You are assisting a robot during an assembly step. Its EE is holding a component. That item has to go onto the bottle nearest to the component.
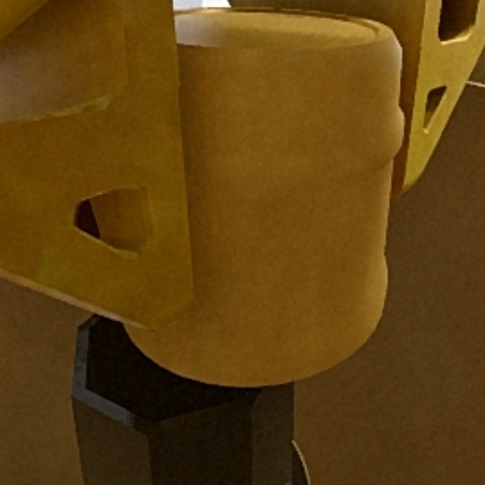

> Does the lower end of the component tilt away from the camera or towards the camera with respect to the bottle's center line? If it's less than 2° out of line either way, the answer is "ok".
ok
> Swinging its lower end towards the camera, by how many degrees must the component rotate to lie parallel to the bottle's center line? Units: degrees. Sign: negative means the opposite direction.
-1
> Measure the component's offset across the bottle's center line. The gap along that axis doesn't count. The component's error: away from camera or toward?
Away from the camera.
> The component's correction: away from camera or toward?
Toward the camera.
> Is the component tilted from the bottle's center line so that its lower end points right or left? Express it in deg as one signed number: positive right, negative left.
-1
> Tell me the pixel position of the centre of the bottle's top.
(185, 331)
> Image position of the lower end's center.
(256, 280)
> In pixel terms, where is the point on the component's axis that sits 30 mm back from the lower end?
(259, 57)
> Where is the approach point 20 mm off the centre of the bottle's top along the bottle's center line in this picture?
(179, 194)
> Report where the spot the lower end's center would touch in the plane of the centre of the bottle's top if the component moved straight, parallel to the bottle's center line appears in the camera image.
(255, 318)
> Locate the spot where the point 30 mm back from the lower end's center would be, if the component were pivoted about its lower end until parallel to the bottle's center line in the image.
(256, 58)
